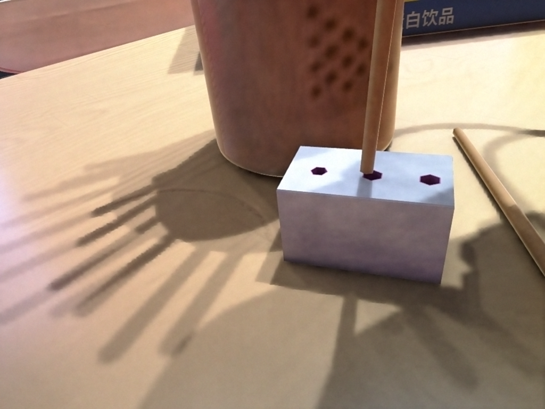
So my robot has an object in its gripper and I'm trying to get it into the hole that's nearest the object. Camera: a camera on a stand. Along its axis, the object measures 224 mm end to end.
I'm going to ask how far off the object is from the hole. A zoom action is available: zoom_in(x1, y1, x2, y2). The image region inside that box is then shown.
zoom_in(310, 100, 410, 200)
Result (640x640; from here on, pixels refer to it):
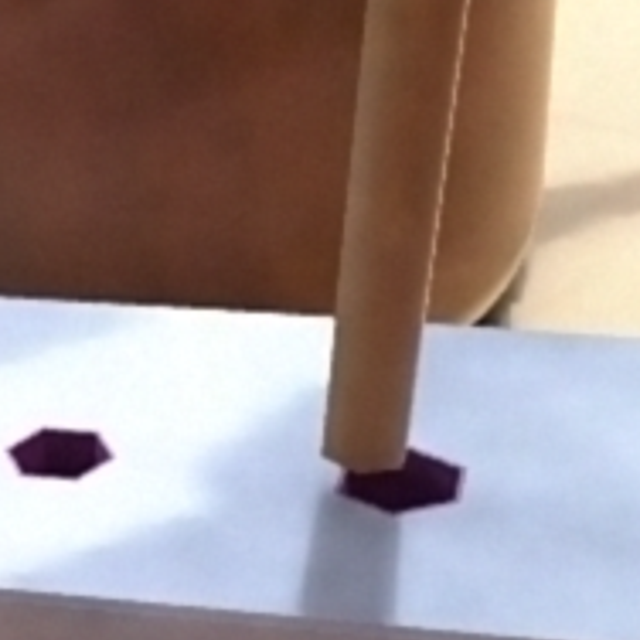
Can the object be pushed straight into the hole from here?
Not yet. Swing the object's rear end 4° left, pivoting on its bottom. Shift the object 1.9 mm right and 0.9 mm away from the camera. Then guide it straight in.
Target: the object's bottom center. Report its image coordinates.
(364, 451)
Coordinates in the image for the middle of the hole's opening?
(400, 480)
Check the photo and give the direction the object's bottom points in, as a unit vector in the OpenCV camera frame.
[0.02, 0.83, 0.56]
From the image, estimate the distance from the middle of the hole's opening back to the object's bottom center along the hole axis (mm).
2.2 mm
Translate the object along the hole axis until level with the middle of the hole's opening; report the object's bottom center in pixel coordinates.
(363, 488)
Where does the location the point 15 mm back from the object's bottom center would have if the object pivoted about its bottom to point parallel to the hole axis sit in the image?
(374, 186)
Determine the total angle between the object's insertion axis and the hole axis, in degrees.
4°
